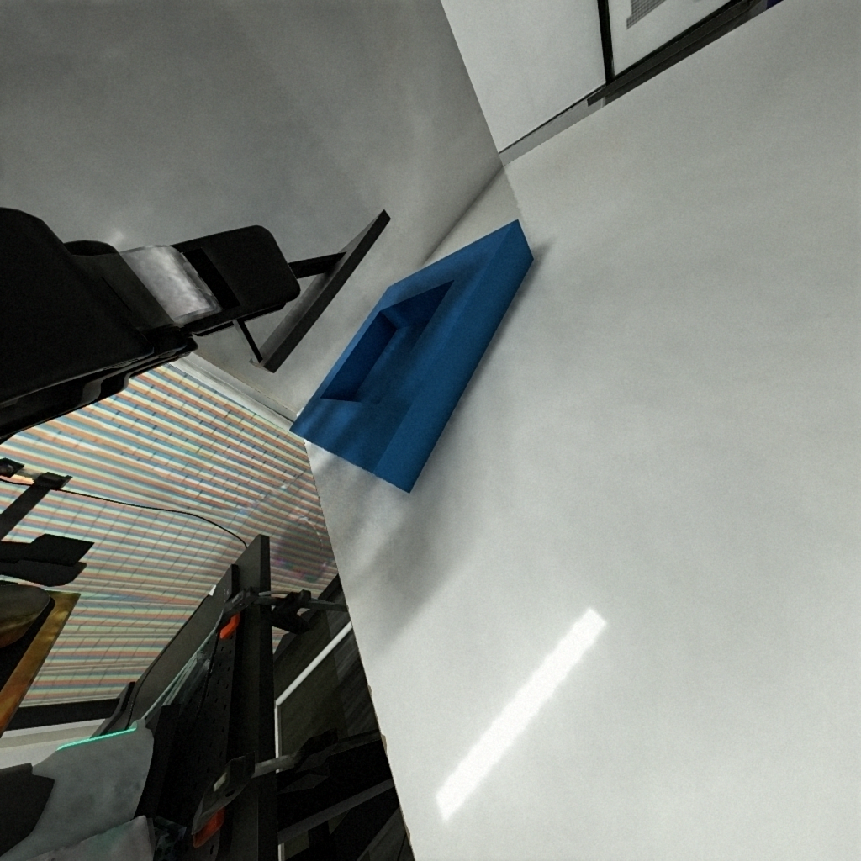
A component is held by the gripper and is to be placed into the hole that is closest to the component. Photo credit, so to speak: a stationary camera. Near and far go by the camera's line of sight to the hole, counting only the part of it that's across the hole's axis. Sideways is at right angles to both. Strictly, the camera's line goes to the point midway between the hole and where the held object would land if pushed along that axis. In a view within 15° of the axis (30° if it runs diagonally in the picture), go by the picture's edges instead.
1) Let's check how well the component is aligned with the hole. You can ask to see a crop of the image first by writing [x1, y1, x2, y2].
[160, 160, 530, 530]
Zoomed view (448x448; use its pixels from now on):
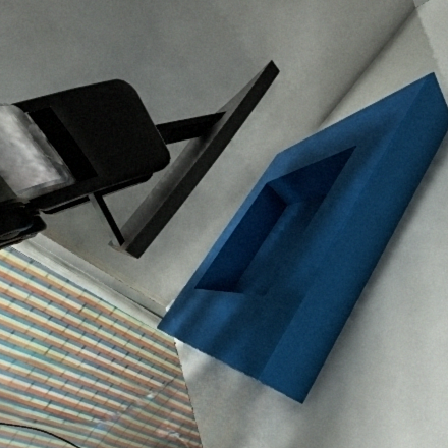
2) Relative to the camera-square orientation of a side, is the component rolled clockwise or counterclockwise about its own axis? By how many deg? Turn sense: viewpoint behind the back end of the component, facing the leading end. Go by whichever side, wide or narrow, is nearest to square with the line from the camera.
Counterclockwise, 16°
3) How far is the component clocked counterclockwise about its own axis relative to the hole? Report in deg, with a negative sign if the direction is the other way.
-6
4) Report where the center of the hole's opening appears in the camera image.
[265, 225]
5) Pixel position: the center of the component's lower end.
[186, 178]
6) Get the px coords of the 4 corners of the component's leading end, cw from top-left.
[211, 131], [283, 74], [142, 261], [118, 252]
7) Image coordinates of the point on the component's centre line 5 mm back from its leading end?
[173, 167]
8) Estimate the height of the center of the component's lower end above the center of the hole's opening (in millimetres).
33.2 mm
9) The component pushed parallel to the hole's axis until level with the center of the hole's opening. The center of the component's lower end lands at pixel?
[256, 241]
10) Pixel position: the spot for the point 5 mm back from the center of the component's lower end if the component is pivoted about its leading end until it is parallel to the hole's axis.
[173, 167]
